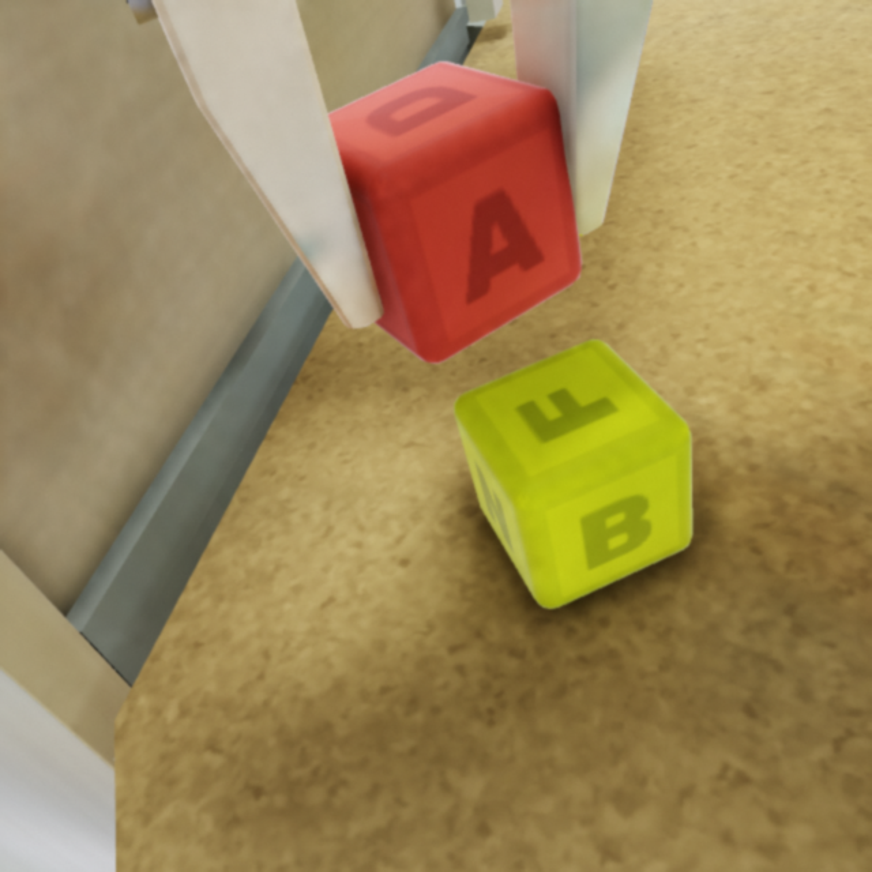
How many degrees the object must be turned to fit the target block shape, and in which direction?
13° clockwise
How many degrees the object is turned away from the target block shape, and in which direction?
13° counterclockwise
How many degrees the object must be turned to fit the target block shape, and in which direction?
13° clockwise
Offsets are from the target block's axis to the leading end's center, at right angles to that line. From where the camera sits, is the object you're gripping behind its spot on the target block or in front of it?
Behind
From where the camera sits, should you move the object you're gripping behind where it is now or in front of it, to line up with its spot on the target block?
In front
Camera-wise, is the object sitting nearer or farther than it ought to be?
farther
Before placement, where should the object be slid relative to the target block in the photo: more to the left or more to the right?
It should be slid more to the right.
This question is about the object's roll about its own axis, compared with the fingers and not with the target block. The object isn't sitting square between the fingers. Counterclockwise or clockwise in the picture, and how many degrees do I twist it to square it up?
Clockwise, 12°
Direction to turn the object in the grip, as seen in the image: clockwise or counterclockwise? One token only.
clockwise
